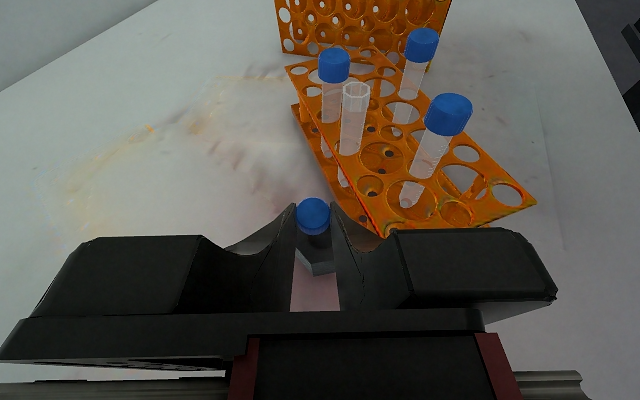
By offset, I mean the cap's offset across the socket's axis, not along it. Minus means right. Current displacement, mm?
4.6 mm

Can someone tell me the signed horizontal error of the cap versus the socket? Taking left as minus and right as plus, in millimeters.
-4.6 mm

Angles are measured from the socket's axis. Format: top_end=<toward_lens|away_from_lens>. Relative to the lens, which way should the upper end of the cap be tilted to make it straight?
top_end=away_from_lens

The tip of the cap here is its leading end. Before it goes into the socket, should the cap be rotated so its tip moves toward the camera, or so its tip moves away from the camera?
It should be rotated so its tip moves toward the camera.

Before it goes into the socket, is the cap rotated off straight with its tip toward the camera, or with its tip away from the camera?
It's rotated with its tip away from the camera.
